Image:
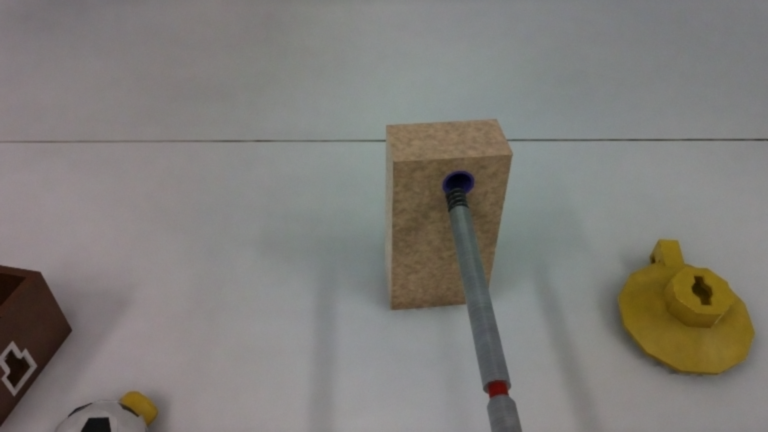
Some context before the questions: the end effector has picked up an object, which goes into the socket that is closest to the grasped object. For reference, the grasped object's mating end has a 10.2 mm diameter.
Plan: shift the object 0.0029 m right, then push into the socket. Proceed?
No. Tilt the object's rear end 3° right, pivoting on its leading end. Then make that move, and slide it straight in.
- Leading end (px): (454, 191)
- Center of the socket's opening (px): (458, 184)
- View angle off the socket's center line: 40°
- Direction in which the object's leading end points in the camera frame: [-0.05, -0.66, 0.75]
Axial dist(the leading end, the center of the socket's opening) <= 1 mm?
No
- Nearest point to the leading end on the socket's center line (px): (460, 189)
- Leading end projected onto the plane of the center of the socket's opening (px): (452, 185)
